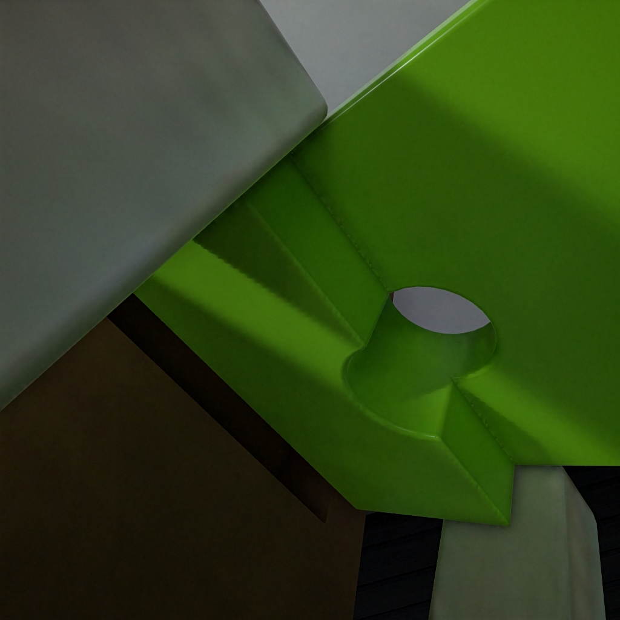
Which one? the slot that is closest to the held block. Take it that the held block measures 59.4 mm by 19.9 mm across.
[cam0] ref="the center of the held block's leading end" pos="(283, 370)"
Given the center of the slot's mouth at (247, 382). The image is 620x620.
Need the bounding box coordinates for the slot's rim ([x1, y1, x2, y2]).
[82, 227, 343, 524]
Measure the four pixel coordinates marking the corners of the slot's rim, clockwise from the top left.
(82, 293), (162, 227), (343, 433), (325, 524)
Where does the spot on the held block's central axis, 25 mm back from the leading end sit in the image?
(396, 345)
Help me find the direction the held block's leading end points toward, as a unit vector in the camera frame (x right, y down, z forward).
[-0.69, 0.25, 0.68]
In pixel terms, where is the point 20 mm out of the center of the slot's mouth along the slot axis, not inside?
(333, 349)
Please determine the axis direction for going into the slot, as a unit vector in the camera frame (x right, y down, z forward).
[-0.79, 0.36, 0.50]
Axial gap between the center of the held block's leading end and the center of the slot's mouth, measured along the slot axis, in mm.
8 mm
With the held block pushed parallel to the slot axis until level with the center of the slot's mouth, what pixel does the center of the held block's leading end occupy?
(254, 381)
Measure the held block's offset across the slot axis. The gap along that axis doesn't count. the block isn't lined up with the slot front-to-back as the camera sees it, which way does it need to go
forward, toward the camera
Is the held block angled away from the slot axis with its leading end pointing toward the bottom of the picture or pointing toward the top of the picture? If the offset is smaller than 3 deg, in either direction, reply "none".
Up
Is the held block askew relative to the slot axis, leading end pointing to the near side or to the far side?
Far side
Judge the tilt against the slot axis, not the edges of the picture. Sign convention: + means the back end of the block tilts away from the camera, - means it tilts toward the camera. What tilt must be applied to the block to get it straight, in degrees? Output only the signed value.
+12
